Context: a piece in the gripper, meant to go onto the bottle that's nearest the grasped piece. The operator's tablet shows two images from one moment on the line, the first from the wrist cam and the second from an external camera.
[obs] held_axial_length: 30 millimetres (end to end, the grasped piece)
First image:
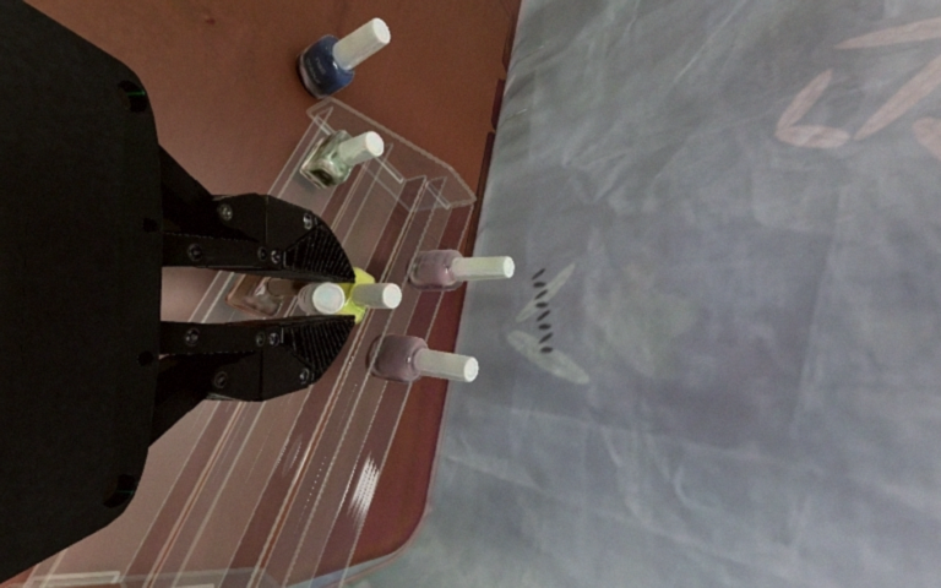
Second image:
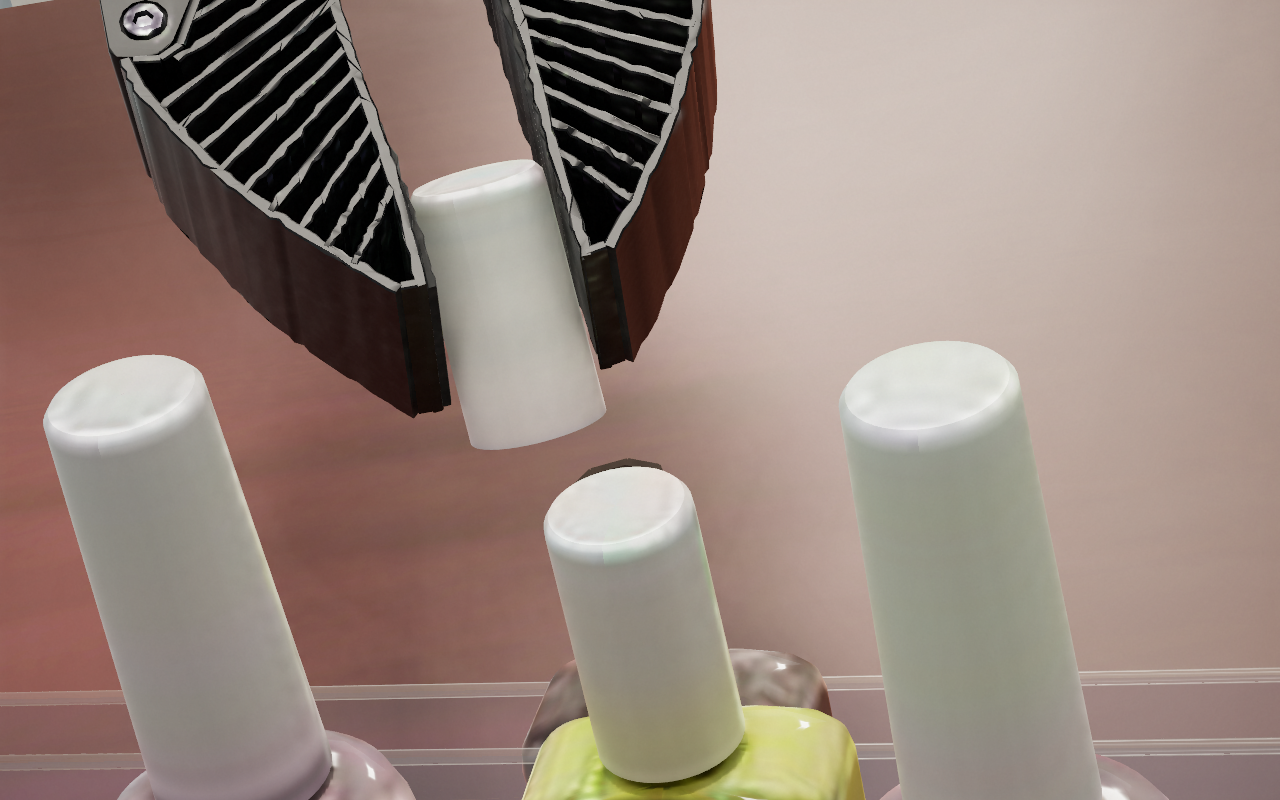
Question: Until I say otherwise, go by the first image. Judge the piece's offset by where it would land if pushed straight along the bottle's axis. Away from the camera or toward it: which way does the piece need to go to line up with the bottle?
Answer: toward
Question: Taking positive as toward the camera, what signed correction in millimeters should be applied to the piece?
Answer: +0.8 mm
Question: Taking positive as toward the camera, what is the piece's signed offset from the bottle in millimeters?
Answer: -0.8 mm
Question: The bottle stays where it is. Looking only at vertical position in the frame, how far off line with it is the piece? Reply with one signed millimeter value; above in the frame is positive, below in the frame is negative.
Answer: -7.4 mm
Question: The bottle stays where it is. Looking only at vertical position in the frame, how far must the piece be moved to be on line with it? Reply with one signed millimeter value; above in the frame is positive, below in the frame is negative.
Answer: +7.4 mm
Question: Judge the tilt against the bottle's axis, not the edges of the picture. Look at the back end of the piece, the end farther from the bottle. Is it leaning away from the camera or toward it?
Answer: Toward it
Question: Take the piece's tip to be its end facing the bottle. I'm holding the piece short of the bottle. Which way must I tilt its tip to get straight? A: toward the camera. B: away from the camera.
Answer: A
